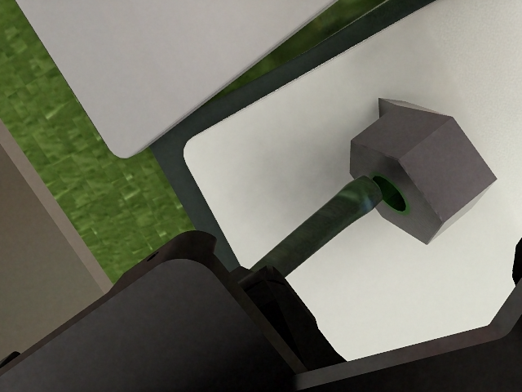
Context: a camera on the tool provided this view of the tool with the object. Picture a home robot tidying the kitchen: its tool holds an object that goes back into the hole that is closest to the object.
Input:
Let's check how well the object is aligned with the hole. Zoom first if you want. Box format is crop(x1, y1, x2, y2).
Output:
crop(270, 150, 430, 310)
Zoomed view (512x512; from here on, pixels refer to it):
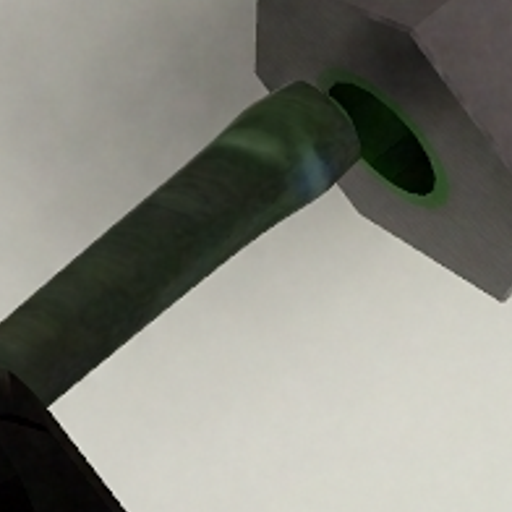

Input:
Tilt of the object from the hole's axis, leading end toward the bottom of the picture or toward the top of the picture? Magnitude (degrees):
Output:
0.7° up

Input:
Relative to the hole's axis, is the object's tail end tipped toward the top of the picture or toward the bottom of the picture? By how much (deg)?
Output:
0.7° down

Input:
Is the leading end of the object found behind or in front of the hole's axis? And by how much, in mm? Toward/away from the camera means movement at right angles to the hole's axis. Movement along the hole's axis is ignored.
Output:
2.6 mm in front

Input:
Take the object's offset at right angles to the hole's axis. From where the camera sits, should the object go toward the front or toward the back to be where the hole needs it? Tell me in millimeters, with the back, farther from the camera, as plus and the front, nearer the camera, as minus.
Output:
+2.6 mm

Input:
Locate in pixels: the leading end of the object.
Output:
x=332, y=112

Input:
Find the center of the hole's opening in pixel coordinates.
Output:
x=379, y=138

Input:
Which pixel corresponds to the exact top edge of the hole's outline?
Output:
x=331, y=84

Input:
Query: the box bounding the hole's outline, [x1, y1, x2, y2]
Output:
[328, 82, 435, 196]

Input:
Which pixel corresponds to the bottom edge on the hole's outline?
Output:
x=429, y=194

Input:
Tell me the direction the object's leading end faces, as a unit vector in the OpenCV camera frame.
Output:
[0.79, -0.61, 0.09]

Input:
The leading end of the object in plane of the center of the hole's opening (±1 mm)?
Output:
no

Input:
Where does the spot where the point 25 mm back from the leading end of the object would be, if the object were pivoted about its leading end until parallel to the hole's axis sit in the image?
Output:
x=204, y=213

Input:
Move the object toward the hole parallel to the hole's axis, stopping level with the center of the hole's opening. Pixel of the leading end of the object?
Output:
x=351, y=97
